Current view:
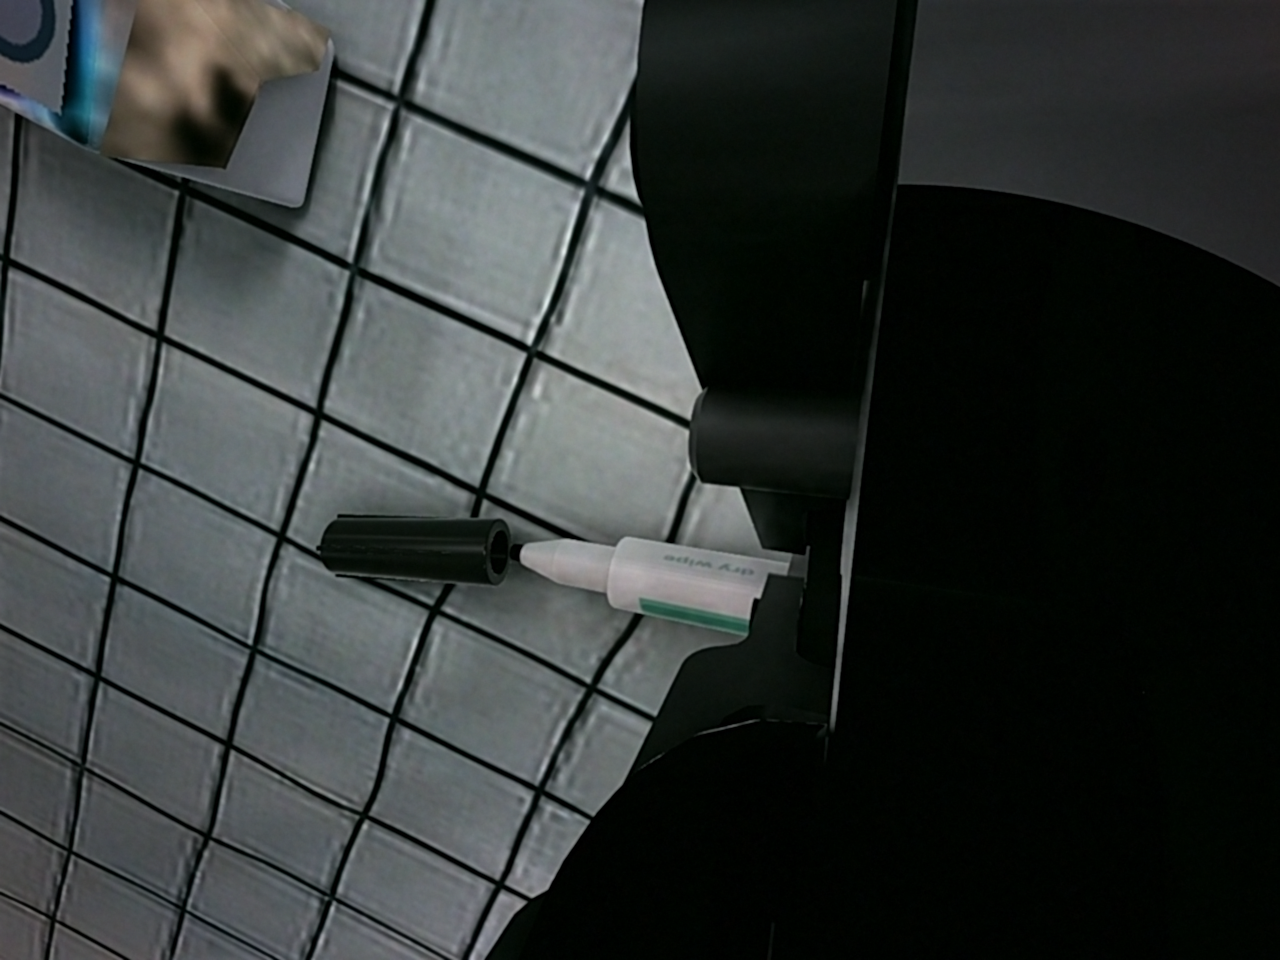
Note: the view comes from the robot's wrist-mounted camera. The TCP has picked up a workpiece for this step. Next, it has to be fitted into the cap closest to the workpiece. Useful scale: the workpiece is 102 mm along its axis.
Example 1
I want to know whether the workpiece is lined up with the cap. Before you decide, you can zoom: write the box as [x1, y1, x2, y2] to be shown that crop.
[450, 450, 610, 610]
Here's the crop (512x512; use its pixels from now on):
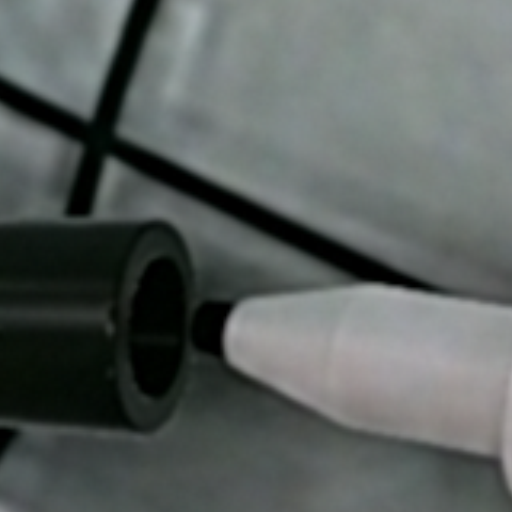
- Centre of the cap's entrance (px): (158, 327)
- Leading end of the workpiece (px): (204, 325)
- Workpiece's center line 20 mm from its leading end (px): (451, 372)
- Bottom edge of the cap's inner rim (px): (153, 398)
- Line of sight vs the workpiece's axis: 59°
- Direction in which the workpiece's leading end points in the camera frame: [-0.93, -0.12, 0.36]
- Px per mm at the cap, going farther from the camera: 5.4
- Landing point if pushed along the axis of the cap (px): (158, 323)

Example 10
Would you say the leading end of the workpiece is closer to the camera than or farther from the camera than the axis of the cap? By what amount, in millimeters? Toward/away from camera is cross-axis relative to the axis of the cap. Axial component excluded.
0 mm

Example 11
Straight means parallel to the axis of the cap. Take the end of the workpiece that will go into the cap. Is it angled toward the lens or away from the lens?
Away from the lens

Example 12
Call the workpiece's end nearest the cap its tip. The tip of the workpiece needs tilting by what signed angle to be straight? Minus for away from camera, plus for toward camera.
+11°

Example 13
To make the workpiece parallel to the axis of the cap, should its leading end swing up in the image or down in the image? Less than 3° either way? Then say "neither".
Down

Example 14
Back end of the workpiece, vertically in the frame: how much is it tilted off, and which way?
7°, down
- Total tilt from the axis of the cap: 13°
